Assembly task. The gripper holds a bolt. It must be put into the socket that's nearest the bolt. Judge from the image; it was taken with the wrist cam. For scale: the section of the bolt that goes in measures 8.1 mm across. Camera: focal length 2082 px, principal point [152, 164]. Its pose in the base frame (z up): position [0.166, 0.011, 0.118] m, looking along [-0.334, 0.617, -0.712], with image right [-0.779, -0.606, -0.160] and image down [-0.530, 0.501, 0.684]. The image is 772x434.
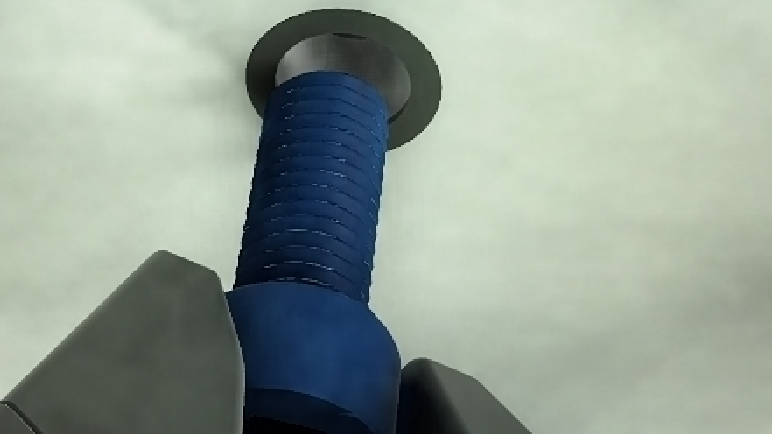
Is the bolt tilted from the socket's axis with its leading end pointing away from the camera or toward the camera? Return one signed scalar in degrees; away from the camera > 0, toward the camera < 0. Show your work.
If it were straight, the bolt would be seen about 42° from end-on
It's seen about 43° from end-on
Its rear end leans 43 - 42 = 1° away from the camera, so its leading end points toward the camera
Answer: -1
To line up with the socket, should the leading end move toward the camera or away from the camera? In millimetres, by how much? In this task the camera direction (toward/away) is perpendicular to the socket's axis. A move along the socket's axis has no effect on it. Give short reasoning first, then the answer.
Leading end at [326, 116], socket at [342, 85]
Gap along the axis ≈ 1.5 mm
Pushed straight in, it lands at [329, 101]
Its miss has a component of 17.7 px away from the camera
Scale that way ≈ 11.45 px/mm
Offset = 17.7 / 11.45 = 1.5 mm
Answer: Toward, 1.5 mm
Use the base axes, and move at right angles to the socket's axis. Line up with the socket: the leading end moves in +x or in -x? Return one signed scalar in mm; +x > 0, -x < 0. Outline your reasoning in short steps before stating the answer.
Move right ≈ 0.7 mm, along [-0.82, -0.58, 0.00]
Move away from the camera ≈ -1.5 mm, along [-0.58, 0.82, 0.00]
x: 0.7 × -0.82 + -1.5 × -0.58 = 0.3 mm
Answer: 0.3
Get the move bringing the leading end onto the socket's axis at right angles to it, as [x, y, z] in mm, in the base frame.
[0.3, -1.7, 0.0]
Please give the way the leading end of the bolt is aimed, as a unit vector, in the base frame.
[0.01, -0.01, -1.00]
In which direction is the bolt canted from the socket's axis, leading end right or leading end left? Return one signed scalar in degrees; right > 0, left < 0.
0
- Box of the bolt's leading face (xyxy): [265, 69, 389, 161]
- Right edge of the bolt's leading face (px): [389, 125]
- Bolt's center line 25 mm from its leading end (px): [283, 415]
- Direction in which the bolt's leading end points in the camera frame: [0.16, -0.69, 0.70]
